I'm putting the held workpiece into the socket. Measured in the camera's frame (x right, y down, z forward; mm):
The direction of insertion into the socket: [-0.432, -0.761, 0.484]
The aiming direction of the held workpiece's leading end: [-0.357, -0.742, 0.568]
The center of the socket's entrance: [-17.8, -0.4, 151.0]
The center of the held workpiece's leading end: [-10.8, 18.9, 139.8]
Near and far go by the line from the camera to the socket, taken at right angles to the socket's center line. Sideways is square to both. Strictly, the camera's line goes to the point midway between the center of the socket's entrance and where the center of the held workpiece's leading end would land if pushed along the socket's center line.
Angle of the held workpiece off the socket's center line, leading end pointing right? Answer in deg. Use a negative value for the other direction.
4
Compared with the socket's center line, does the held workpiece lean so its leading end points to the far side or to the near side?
Far side
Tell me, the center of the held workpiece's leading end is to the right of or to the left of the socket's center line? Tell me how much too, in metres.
0.0034 m left
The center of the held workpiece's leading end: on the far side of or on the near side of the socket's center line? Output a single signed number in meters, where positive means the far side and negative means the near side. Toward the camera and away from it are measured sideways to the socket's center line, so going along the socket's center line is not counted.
0.0005
